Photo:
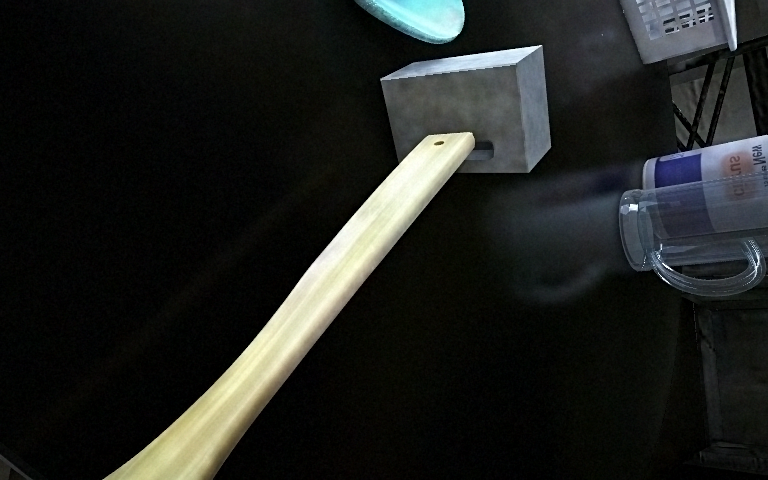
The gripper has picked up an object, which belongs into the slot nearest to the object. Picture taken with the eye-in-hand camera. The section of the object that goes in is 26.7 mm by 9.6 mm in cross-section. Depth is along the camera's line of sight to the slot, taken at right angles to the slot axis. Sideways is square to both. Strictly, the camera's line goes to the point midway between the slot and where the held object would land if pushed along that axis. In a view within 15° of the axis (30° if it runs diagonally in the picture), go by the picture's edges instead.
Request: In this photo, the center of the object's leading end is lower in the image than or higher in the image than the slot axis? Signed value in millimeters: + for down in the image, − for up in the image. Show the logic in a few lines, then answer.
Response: Leading end at (451, 140), slot at (468, 150)
Gap along the axis ≈ 9.6 mm
Pushed straight in, it lands at (459, 133)
Its miss has a component of 18.5 px up in the image
Scale that way ≈ 1.95 px/mm
Offset = 18.5 / 1.95 = 9.5 mm
=> -9.5
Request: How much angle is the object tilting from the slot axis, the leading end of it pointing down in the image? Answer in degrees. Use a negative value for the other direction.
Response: -7
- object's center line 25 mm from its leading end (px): (431, 164)
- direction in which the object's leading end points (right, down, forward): [0.46, -0.57, 0.68]
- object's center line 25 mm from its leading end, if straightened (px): (427, 159)
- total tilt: 7°
